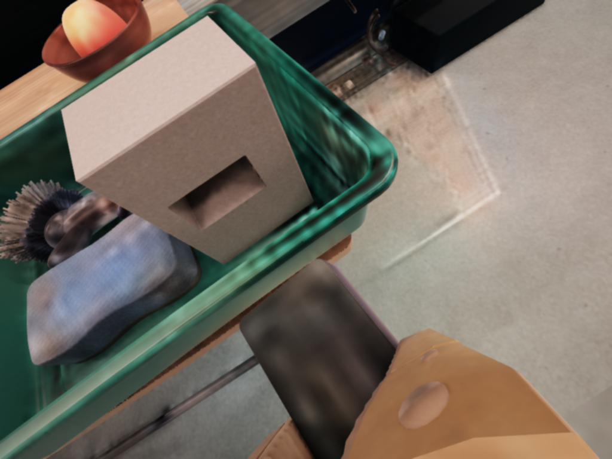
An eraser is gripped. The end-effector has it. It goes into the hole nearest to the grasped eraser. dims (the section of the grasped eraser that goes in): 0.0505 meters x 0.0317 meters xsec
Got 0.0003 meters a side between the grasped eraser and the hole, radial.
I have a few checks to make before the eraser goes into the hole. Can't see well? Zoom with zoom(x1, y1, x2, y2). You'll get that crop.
zoom(80, 89, 450, 459)
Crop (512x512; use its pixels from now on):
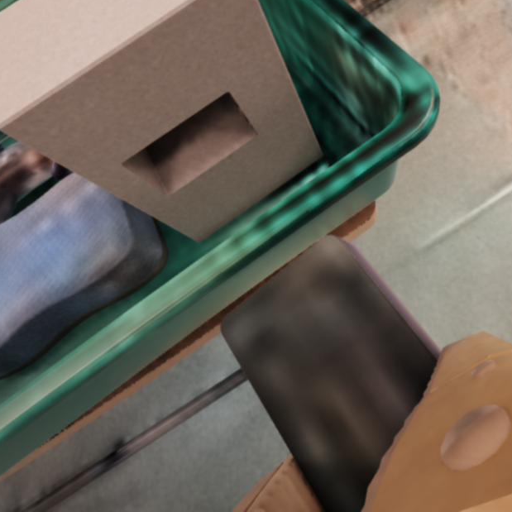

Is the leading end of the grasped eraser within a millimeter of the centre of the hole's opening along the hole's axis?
no
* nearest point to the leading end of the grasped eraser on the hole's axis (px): [272, 279]

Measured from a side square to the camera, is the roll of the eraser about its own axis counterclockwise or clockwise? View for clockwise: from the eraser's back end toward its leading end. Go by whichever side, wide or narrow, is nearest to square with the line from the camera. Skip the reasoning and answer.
counterclockwise

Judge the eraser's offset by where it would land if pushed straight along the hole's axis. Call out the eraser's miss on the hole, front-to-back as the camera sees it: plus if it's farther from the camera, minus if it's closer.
+6.1 mm

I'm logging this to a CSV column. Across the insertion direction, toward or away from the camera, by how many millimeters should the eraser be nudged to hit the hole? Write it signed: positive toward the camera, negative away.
6.1

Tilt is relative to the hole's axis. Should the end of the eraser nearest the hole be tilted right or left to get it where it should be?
right
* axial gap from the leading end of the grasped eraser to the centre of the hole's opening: 69.3 mm
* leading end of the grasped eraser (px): [288, 276]

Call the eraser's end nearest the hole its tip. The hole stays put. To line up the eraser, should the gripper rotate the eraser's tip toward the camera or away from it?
Rotate the tip 7° away from the camera.
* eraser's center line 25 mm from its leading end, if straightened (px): [325, 338]
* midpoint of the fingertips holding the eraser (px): [391, 422]
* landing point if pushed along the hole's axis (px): [211, 150]

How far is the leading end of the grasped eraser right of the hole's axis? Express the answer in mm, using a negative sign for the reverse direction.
5.3

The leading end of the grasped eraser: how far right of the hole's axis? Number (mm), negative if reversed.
5.3
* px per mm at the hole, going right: 2.4

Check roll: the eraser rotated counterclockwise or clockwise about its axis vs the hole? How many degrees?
9° counterclockwise

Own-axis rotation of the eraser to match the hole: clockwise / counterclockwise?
clockwise
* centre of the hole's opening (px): [196, 148]
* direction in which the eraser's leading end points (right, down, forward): [-0.58, -0.74, 0.34]
